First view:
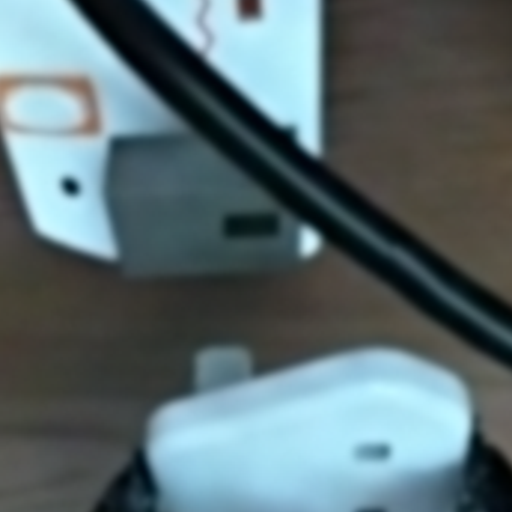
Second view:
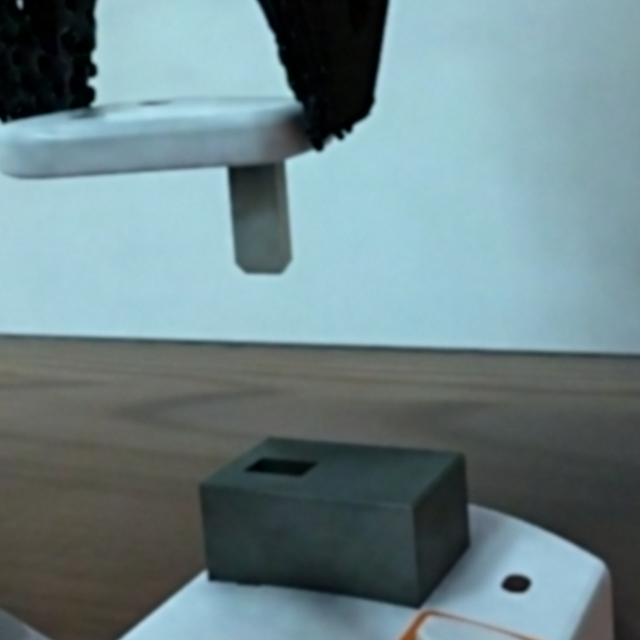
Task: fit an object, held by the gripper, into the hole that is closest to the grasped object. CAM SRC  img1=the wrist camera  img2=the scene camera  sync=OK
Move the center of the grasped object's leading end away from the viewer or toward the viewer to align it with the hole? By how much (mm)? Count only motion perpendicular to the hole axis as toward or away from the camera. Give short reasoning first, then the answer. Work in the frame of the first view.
The first view: leading end at [224, 351], hole at [251, 225]
The second view: leading end at [264, 273], hole at [280, 466]
Let g be the gap along the axis, d the offset away from the first view's camera, and s the offset to the right in the first view
s ≈ -4.8 mm
In the first view it looks 20.0 mm out along the axis: 0.75 g + 0.67 d + 0.01 s = 20.0
In the second view it looks 29.0 mm out along the axis: 0.95 g + 0.28 d + 0.17 s = 29.0
Solving: g = 33.7 mm, d = -7.8 mm
=> away, 7.8 mm
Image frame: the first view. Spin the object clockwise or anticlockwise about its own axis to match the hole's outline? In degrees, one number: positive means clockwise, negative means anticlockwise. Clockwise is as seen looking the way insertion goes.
3
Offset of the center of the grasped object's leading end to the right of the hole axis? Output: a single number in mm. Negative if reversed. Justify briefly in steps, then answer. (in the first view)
Leading end at [224, 351], hole at [251, 225]
Gap along the axis ≈ 33.8 mm
Pushed straight in, it lands at [224, 197]
Its miss has a component of 26.1 px to the left
Scale that way ≈ 5.41 px/mm
Offset = 26.1 / 5.41 = 4.8 mm
=> -4.8
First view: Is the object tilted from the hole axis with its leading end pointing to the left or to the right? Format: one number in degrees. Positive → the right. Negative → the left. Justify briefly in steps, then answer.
Leading end at [224, 351]
20 mm back along its center line: [219, 459]
If it were straight, that would be at [225, 462]
The difference has a component of 5.0 px to the left
At about 6.72 px/mm, that's 5.0 / 6.72 = 0.7 mm
Its tail end leans asin(0.7 / 20) = 2° that way, so its leading end points to the right
=> 2
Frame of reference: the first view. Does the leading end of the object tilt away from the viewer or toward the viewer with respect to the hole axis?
away
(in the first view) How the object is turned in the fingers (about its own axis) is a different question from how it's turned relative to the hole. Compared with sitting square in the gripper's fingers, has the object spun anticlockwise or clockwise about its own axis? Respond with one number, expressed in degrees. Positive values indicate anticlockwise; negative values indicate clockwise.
2
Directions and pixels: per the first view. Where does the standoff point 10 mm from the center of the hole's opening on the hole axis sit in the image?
[251, 266]
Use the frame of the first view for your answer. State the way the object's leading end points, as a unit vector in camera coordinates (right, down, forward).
[0.00, -0.82, 0.58]
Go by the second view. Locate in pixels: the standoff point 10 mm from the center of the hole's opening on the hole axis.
[275, 408]
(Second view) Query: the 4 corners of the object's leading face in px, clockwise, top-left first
[236, 275], [247, 269], [292, 271], [282, 276]
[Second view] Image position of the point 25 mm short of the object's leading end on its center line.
[251, 107]
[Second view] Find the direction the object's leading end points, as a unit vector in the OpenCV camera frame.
[0.07, 0.97, 0.22]
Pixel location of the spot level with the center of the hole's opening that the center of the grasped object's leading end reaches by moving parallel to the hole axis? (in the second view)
[282, 486]
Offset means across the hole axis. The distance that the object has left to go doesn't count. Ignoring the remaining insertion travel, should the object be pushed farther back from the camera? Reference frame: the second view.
Yes.
